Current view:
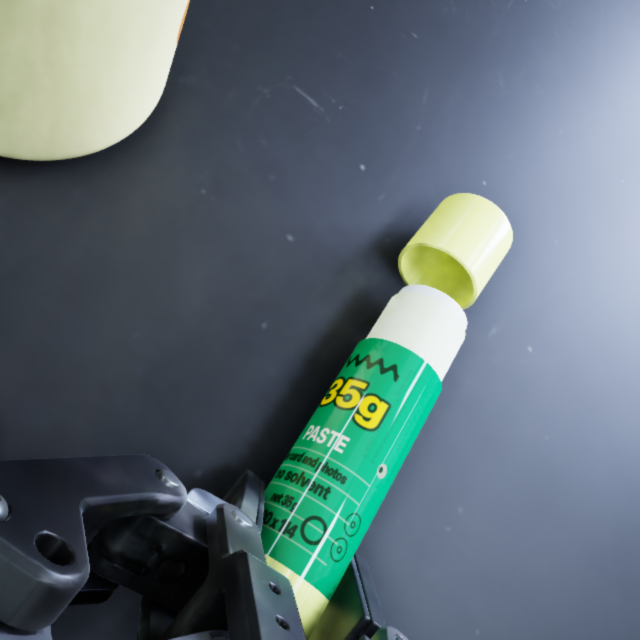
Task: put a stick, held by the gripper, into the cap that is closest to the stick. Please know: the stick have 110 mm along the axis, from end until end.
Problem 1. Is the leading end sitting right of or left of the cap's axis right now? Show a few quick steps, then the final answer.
Leading end at (432, 309), cap at (436, 278)
Gap along the axis ≈ 12.8 mm
Pushed straight in, it lands at (450, 284)
Its miss has a component of 15.4 px right
Scale that way ≈ 2.96 px/mm
Offset = 15.4 / 2.96 = 5.2 mm
Final answer: right
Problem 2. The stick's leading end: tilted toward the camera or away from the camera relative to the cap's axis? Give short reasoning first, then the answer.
Leading end at (432, 309)
50 mm back along its center line: (360, 434)
If it were straight, that would be at (350, 423)
The difference has a component of 3.8 px away from the camera
At about 1.35 px/mm, that's 3.8 / 1.35 = 2.8 mm
Its back end leans asin(2.8 / 50) = 3° that way, so its leading end points toward the camera
Final answer: toward
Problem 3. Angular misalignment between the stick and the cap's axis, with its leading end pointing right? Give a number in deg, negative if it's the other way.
-5
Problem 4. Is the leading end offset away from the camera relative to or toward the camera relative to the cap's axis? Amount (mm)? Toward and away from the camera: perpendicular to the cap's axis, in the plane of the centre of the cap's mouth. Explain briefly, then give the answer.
Leading end at (432, 309), cap at (436, 278)
Gap along the axis ≈ 12.8 mm
Pushed straight in, it lands at (450, 284)
Its miss has a component of 3.2 px toward the camera
Scale that way ≈ 1.85 px/mm
Offset = 3.2 / 1.85 = 1.7 mm
Final answer: 1.7 mm toward
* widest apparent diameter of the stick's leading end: 76 px
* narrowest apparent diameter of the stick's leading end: 40 px
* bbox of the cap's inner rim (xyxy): [401, 246, 473, 308]
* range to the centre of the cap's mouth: 22.0 cm
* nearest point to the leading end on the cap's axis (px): (417, 302)
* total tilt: 6 deg
